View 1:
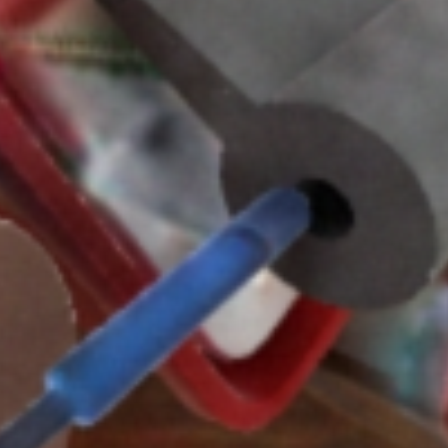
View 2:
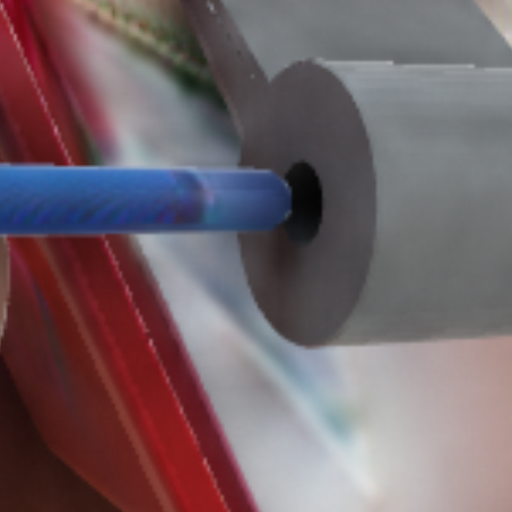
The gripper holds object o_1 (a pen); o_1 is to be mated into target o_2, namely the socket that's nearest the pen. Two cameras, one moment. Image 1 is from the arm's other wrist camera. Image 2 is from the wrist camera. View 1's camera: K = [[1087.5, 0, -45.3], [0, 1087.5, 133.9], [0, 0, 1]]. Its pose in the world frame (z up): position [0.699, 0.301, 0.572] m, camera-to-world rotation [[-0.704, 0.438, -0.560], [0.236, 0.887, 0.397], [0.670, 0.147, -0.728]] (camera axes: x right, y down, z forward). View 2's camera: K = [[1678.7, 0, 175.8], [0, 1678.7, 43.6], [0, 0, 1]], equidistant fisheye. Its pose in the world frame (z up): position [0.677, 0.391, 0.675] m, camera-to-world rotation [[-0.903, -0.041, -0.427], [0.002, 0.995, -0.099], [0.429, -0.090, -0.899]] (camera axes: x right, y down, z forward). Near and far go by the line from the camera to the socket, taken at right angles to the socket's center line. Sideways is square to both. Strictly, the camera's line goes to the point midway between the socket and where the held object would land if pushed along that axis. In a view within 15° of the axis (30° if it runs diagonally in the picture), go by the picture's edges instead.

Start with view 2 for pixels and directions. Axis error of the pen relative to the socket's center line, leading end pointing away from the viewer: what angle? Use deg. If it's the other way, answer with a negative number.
-1
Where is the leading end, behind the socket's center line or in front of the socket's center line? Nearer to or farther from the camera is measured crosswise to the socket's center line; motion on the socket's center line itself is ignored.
Behind
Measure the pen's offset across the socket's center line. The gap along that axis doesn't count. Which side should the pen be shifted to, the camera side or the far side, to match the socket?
The camera side, 4.0 mm.
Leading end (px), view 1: (295, 203)
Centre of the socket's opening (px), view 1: (320, 209)
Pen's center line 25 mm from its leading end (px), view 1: (199, 285)
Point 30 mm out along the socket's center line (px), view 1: (208, 313)
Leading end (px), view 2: (282, 200)
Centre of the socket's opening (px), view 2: (301, 203)
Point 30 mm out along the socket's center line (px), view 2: (81, 203)
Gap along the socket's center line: 0.4 mm
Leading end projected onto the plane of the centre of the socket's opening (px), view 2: (285, 200)
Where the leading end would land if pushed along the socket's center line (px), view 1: (296, 201)
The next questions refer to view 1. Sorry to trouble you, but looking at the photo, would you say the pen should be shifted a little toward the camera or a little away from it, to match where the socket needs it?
toward
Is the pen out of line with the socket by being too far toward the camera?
No
